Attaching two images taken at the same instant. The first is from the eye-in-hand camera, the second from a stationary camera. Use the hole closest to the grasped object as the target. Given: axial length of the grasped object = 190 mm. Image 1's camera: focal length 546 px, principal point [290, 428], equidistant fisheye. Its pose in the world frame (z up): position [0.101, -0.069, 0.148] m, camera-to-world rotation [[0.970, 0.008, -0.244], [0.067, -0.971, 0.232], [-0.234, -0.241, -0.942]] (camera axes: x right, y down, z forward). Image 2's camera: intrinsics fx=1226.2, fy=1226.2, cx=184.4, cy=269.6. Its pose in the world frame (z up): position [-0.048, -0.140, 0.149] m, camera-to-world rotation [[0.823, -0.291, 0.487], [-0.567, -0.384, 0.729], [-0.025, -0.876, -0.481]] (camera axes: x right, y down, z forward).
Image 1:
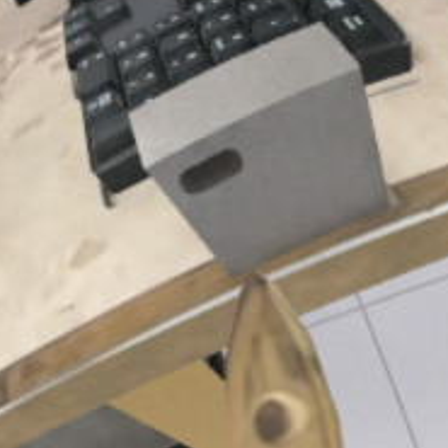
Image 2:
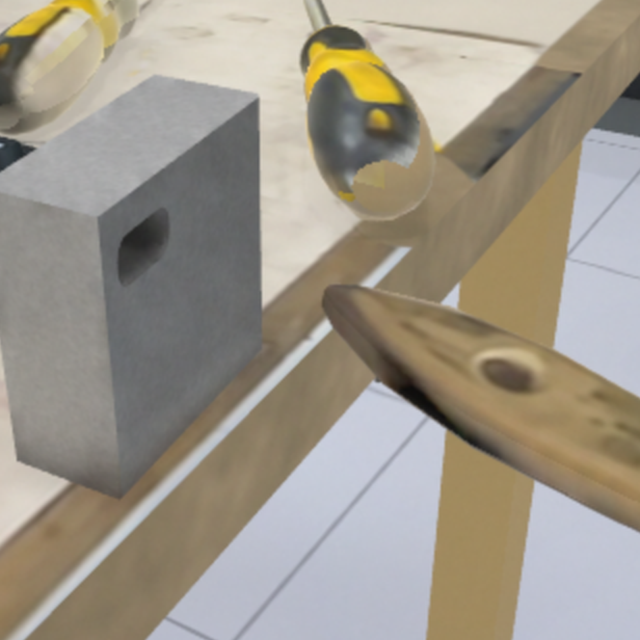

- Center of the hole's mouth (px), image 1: [211, 172]
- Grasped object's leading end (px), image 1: [255, 274]
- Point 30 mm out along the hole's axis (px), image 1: [247, 258]
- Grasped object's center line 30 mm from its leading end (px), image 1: [279, 407]
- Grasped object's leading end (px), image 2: [326, 295]
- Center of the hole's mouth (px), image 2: [144, 246]
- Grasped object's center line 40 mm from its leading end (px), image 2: [550, 411]
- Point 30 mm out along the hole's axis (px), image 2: [299, 287]
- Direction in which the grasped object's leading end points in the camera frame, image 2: [-0.74, -0.40, 0.54]
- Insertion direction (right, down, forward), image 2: [-0.86, -0.23, 0.46]
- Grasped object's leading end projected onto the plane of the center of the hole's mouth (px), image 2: [145, 248]
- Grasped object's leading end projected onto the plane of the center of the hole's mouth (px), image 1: [213, 172]
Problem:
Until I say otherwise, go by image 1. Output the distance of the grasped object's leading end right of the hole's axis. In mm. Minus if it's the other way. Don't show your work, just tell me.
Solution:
0
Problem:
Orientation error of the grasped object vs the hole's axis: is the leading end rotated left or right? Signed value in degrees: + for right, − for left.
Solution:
10
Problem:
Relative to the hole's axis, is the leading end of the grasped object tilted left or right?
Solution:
Right
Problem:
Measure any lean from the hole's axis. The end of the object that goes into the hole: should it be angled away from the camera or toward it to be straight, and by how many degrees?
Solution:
Away from the camera, 7°
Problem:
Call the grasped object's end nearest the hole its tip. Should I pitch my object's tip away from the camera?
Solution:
Yes.
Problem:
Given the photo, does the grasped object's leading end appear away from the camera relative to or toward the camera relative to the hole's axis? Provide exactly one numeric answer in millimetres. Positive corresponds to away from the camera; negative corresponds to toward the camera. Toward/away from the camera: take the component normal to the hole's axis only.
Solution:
0
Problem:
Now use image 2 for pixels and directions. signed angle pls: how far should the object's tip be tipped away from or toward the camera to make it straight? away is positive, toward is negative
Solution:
-6°
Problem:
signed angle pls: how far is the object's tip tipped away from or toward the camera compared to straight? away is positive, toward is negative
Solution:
+6°
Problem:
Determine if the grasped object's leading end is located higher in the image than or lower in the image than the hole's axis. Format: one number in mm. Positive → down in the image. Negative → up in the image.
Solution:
0
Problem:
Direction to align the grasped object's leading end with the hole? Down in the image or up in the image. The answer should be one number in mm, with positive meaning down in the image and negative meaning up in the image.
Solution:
0
